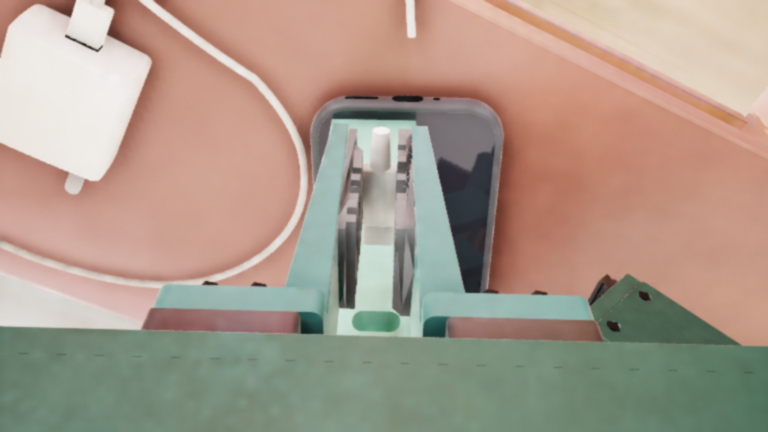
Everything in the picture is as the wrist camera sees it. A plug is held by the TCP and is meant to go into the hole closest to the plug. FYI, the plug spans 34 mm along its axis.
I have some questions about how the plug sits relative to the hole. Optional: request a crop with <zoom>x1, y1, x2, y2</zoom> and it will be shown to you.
<zoom>210, 70, 500, 360</zoom>
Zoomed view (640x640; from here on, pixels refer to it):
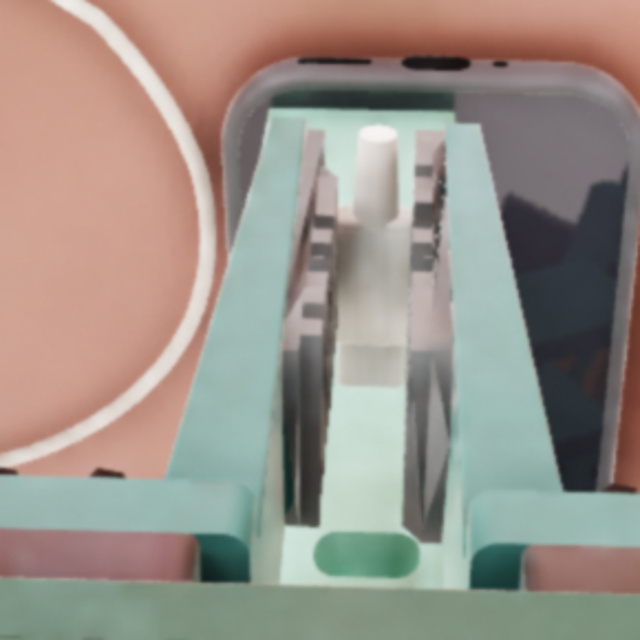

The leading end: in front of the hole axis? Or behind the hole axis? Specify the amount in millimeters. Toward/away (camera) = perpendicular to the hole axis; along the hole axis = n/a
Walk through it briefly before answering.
Leading end at (370, 382), hole at (366, 554)
Gap along the axis ≈ 21.1 mm
Pushed straight in, it lands at (370, 509)
Its miss has a component of 44.6 px away from the viewer
Scale that way ≈ 5.23 px/mm
Offset = 44.6 / 5.23 = 8.5 mm
=> 8.5 mm behind

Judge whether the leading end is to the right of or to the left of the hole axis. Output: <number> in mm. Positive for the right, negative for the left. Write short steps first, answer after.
Leading end at (370, 382), hole at (366, 554)
Gap along the axis ≈ 21.1 mm
Pushed straight in, it lands at (370, 509)
Its miss has a component of 3.2 px to the right
Scale that way ≈ 7.69 px/mm
Offset = 3.2 / 7.69 = 0.4 mm
=> 0.4

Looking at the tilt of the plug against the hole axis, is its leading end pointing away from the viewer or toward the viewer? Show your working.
If it were straight, the plug would be seen about 53° from end-on
It's seen about 56° from end-on
Its tail end leans 56 - 53 = 3° away from the viewer, so its leading end points toward the viewer
=> Toward
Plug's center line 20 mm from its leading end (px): (374, 242)
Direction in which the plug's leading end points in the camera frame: [-0.03, 0.85, 0.53]
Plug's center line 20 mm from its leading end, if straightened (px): (371, 247)
